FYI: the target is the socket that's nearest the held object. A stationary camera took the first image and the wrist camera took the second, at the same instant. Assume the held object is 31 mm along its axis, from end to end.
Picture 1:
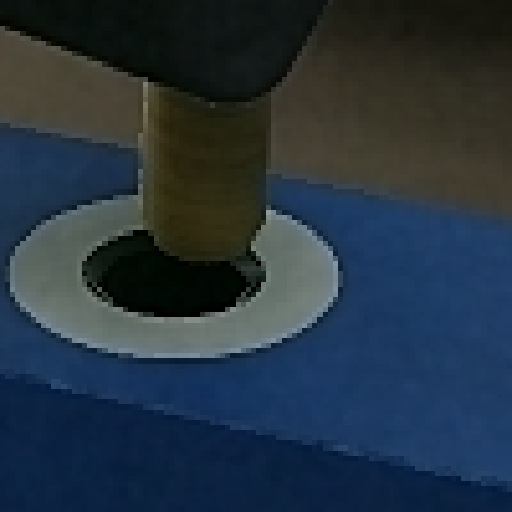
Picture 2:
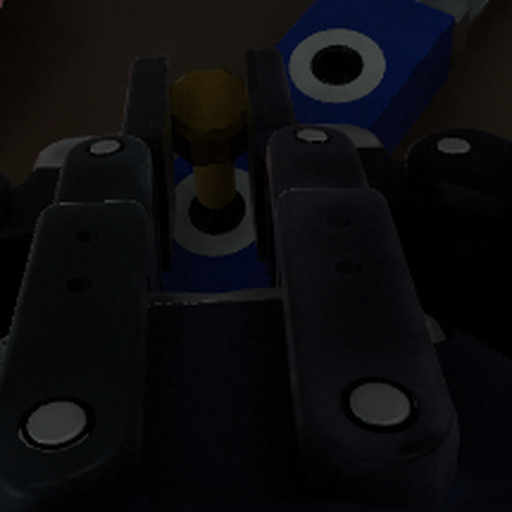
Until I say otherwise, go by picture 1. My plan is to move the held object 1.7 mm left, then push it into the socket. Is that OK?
No. Tilt the held object's top 2° left and 4° farther from the camera, pivoting on its leading end. Then make that move, and slide it straight in.
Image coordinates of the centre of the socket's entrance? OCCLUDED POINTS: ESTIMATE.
(174, 271)
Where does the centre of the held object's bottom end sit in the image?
(201, 239)
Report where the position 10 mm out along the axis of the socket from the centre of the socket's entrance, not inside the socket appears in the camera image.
(173, 126)
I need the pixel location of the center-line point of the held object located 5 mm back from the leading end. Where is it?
(204, 169)
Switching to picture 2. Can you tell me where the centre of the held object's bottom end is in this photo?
(216, 196)
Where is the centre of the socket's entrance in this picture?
(217, 209)
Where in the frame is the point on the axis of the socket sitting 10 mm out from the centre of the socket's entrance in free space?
(210, 182)
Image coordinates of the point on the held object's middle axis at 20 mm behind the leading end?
(211, 136)
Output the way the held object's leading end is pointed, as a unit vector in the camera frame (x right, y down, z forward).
[0.02, 0.60, 0.80]
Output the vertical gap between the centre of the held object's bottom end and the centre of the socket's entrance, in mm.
2.0
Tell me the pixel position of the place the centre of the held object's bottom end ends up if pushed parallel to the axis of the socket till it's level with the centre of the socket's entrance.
(217, 202)
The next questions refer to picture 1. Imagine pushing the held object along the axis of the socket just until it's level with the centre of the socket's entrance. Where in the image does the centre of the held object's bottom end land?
(201, 268)
